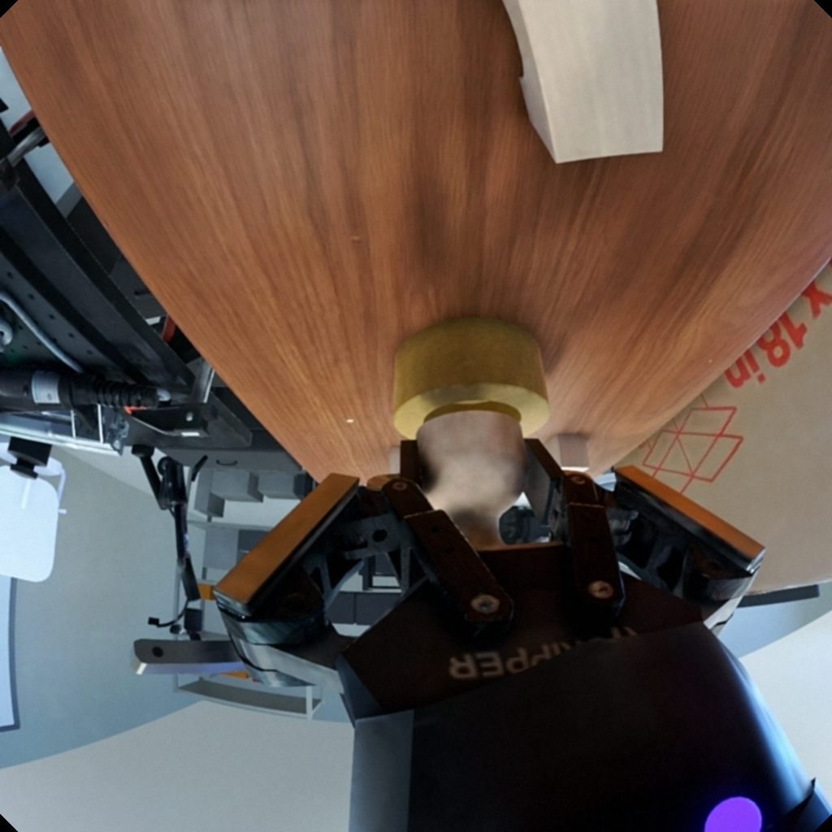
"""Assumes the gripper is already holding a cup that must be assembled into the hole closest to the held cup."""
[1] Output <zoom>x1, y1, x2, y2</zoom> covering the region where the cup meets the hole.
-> <zoom>310, 270, 610, 570</zoom>
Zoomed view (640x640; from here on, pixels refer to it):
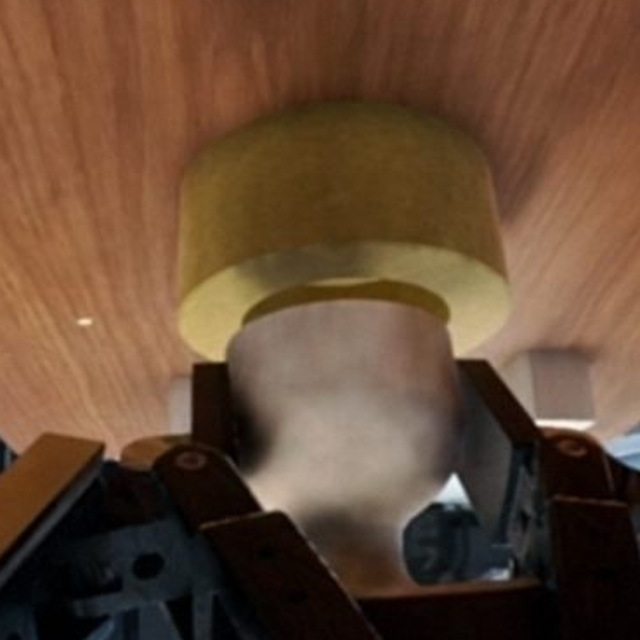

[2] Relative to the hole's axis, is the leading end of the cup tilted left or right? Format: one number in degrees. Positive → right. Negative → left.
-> -1

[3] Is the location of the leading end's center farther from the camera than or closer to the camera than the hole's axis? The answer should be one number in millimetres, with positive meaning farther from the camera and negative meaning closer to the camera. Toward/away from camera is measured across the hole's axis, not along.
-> -27.7

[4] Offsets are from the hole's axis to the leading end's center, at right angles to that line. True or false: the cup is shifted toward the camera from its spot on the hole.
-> True
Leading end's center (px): [338, 349]
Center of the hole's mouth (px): [345, 325]
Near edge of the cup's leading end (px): [334, 298]
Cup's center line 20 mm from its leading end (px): [344, 443]
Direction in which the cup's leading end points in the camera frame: [-0.01, -0.90, 0.44]
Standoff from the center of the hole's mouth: 17.1 mm
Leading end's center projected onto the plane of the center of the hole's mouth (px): [333, 274]
